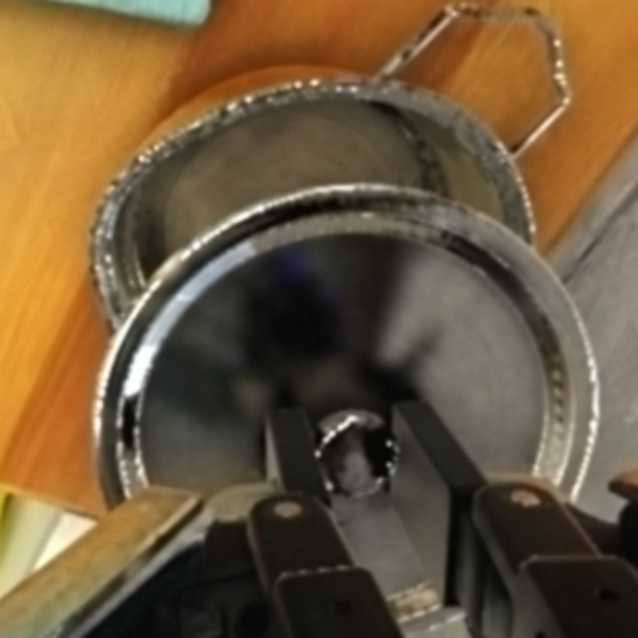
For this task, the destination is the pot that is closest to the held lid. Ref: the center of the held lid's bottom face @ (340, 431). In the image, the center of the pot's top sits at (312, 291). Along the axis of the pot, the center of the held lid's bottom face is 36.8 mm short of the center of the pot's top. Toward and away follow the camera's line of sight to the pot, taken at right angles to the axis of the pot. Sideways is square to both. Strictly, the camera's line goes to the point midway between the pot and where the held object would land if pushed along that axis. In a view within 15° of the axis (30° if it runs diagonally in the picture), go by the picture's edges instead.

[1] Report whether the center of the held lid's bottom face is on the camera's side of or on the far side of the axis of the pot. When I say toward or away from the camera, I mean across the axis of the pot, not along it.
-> far side
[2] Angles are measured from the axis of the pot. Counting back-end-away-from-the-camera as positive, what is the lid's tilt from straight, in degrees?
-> -13 degrees
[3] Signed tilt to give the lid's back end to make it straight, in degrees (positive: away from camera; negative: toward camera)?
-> +13°
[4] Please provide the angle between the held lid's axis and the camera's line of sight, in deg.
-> 27 deg
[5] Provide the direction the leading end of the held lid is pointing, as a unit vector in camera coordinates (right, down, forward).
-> [-0.01, -0.32, 0.95]
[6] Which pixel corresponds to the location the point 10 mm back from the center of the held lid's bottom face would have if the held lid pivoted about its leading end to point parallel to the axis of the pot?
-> (352, 463)
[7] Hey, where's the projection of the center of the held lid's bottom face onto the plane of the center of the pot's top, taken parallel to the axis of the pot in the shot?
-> (307, 335)
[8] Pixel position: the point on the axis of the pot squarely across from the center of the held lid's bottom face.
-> (347, 383)
